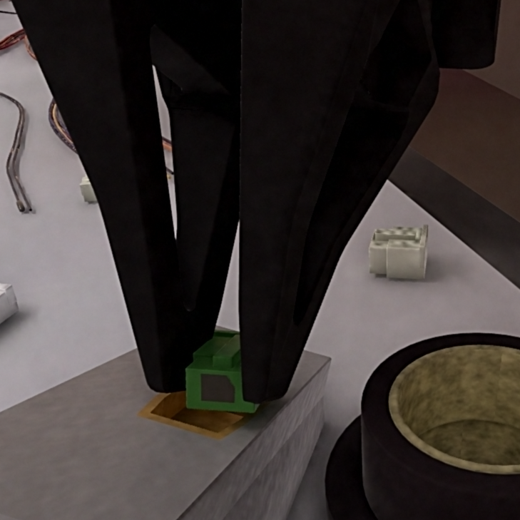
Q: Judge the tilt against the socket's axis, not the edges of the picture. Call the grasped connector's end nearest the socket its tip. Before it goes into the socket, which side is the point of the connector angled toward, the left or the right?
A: It's angled toward the right.
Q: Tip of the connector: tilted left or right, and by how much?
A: Right by 9.9°
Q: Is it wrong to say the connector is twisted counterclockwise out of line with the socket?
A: No
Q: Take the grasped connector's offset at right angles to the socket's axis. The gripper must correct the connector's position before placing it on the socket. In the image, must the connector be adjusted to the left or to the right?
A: To the left
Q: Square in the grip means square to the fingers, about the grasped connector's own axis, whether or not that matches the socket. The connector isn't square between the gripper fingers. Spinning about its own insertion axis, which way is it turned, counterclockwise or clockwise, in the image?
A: counterclockwise
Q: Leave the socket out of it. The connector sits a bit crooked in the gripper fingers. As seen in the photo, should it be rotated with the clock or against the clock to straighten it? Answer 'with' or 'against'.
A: with
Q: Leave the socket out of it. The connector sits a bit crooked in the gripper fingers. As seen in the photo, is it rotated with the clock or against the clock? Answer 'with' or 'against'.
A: against
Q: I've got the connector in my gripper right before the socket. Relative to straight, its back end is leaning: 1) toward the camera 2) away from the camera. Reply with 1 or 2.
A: 2
